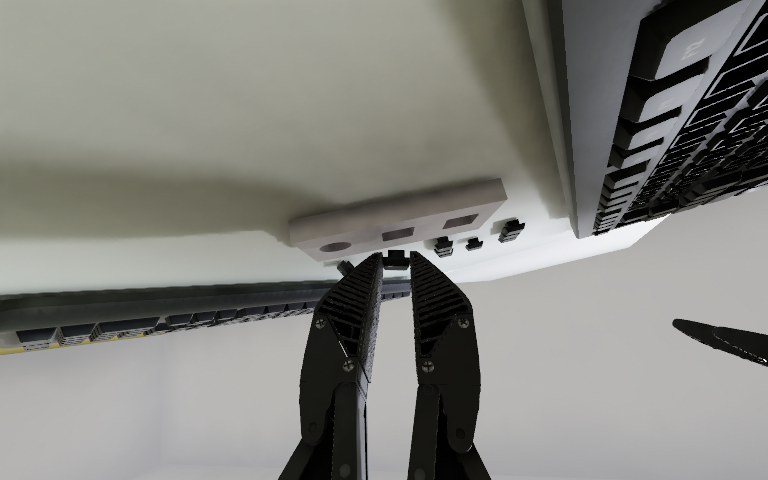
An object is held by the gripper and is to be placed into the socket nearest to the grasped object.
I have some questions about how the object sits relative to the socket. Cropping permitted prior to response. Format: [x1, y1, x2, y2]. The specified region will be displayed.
[340, 200, 440, 300]
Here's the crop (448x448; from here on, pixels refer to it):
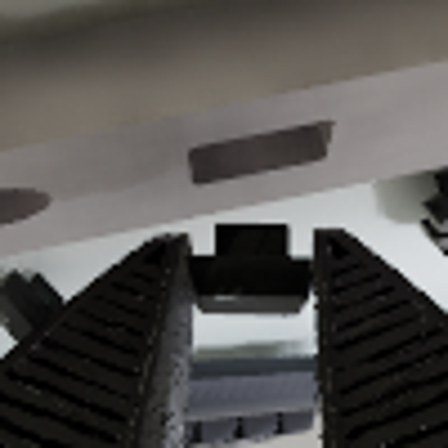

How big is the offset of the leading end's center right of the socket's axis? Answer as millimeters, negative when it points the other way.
-3.4

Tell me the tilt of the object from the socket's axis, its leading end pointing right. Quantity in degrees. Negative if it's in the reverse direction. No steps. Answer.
12.6

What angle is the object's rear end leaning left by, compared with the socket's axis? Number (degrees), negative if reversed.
12.6

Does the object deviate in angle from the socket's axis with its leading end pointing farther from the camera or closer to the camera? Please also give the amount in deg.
Farther, 3.5°

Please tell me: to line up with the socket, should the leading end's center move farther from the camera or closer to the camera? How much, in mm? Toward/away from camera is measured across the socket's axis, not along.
Hard to tell from this view: probably between 8.0 mm closer and 3.0 mm farther. I'd look again from closer, or from another side.

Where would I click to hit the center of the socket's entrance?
[260, 154]

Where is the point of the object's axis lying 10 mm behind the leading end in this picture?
[251, 304]

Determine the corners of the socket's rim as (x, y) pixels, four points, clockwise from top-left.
[187, 148], [335, 118], [325, 159], [192, 186]

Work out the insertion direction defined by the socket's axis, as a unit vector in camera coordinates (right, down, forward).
[-0.20, -0.95, 0.26]

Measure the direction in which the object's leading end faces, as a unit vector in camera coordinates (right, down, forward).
[0.02, -0.95, 0.30]

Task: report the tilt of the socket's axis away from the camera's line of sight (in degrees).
74.5°

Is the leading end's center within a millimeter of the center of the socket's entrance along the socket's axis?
No

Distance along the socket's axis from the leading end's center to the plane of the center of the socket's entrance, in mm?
10.2 mm

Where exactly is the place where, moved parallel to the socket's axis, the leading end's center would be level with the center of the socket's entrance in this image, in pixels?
[236, 163]
